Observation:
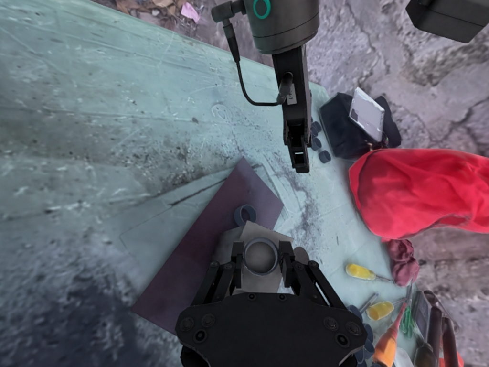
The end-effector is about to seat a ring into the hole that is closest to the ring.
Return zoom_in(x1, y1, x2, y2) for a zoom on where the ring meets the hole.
zoom_in(200, 200, 300, 300)
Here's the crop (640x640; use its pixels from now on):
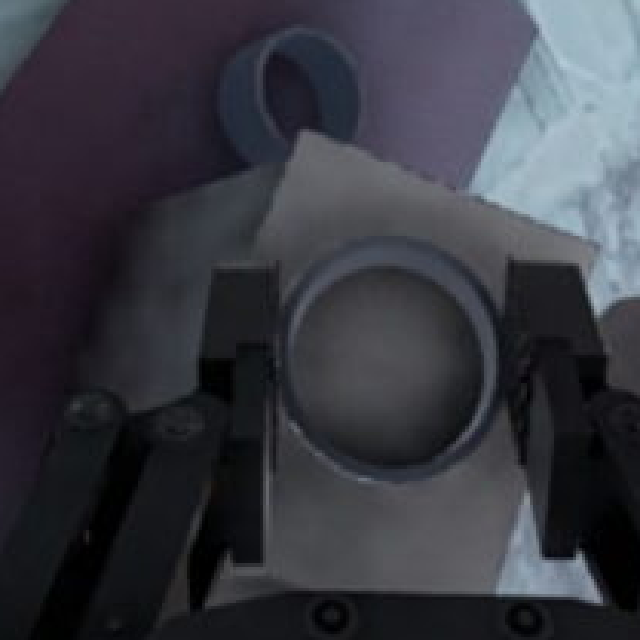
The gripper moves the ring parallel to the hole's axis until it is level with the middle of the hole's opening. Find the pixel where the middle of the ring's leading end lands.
(383, 372)
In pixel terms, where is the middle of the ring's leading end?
(387, 365)
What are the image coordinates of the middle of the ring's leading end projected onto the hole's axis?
(385, 342)
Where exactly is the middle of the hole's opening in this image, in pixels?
(381, 350)
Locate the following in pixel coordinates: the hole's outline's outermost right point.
(495, 350)
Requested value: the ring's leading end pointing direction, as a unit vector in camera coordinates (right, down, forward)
[0.03, 0.42, 0.91]
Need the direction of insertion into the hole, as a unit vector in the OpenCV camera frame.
[0.02, 0.42, 0.91]
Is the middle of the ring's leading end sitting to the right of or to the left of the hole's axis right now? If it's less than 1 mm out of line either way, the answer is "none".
none
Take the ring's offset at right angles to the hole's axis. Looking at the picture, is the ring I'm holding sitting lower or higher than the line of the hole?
lower
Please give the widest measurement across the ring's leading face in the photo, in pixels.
231
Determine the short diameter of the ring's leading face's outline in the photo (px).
216
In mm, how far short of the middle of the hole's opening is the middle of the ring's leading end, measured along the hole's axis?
Unclear from nearly end-on: probably 0 to 19 mm. A look from the side would help.
